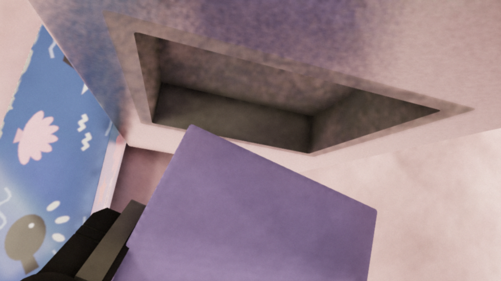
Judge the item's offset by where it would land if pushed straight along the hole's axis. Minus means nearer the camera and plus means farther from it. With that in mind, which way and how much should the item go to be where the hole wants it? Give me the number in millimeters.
-31 mm
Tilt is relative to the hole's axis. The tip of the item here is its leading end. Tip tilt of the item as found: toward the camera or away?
As found, the tip is tilted 13.8° away from the camera.
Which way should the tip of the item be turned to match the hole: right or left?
Left
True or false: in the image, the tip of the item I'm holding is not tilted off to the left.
True
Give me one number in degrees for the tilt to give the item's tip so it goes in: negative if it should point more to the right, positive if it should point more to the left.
+10.6°
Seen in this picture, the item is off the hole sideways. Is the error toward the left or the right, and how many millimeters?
Toward the right, 1 mm
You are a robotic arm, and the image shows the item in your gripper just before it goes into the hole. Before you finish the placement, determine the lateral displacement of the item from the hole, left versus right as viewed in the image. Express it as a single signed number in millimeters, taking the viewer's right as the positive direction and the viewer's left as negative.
+1 mm
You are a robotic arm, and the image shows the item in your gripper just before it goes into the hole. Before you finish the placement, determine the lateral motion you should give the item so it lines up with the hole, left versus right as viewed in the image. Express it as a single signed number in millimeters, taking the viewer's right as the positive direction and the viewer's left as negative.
-1 mm
